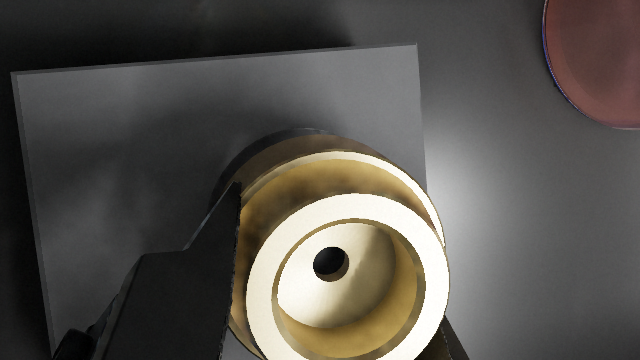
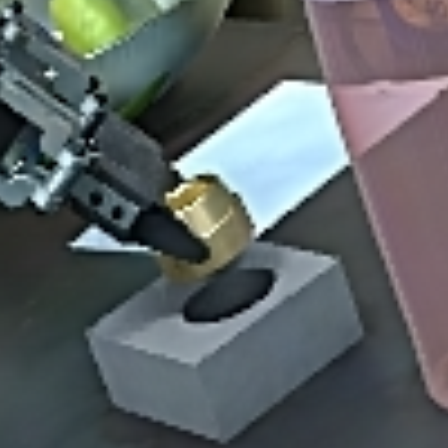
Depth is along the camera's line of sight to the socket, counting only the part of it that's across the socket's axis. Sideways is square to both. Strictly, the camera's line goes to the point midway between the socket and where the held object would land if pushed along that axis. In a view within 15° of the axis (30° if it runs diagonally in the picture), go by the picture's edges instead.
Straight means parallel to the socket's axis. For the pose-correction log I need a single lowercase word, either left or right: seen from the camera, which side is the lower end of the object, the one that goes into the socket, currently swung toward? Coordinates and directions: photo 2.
right
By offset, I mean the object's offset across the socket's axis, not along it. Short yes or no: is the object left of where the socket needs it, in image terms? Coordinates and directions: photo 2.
Yes
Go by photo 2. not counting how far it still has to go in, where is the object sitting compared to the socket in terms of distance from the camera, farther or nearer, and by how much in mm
farther, 2.7 mm
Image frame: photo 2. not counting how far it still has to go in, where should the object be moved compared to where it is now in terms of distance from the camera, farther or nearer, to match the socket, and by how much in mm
nearer, 2.7 mm
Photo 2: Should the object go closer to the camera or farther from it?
Closer
